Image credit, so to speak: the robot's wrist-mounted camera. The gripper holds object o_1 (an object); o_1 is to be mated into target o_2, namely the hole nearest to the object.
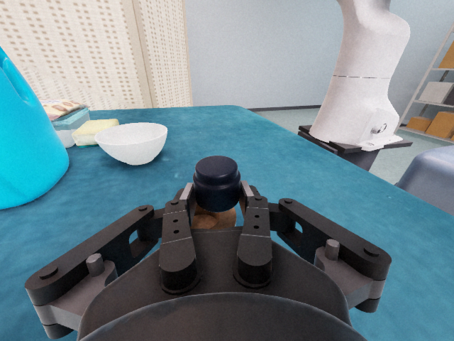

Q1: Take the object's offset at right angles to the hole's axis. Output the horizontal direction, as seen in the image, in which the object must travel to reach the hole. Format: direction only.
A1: left
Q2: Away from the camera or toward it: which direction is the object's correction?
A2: Away from the camera.
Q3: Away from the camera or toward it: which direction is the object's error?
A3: Toward the camera.
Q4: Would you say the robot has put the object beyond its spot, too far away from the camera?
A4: No
